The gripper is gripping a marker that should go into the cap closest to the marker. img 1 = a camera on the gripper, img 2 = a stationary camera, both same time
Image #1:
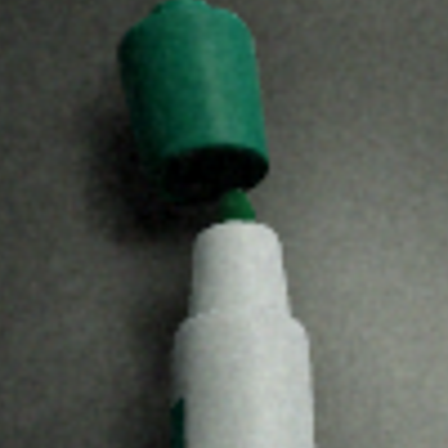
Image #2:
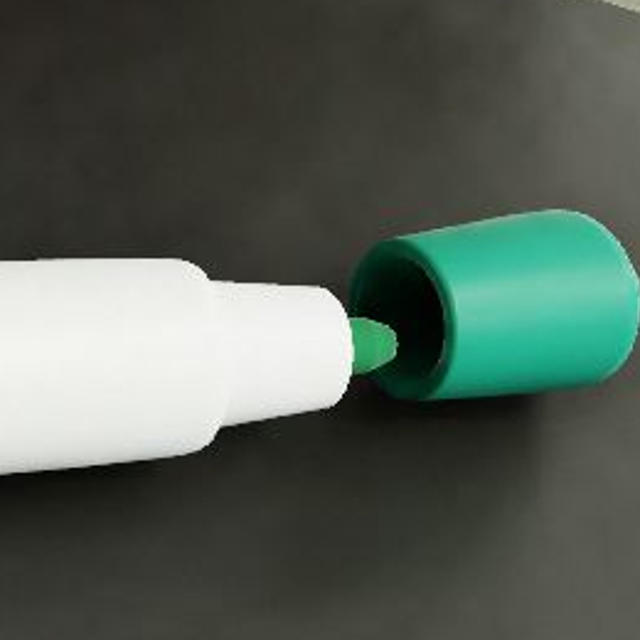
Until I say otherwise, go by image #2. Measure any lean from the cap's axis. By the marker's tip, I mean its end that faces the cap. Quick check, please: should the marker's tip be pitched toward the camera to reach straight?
No

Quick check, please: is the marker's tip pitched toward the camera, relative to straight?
Yes

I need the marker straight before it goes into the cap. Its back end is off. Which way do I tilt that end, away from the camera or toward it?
Toward the camera.

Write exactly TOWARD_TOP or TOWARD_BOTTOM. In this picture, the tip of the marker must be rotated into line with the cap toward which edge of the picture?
TOWARD_TOP

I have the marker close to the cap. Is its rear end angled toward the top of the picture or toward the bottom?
Top

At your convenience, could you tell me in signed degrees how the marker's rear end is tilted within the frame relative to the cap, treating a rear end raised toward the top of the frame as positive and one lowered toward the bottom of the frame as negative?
+3°

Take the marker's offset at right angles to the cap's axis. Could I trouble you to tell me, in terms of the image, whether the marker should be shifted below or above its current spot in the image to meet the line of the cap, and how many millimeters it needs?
Above, 2.0 mm

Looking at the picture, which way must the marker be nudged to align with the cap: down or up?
Up

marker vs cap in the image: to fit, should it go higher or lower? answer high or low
high

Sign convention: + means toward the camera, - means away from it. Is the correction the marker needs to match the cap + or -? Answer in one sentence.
The correction is -.

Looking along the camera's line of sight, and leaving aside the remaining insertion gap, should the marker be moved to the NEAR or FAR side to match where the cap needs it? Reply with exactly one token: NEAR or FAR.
FAR
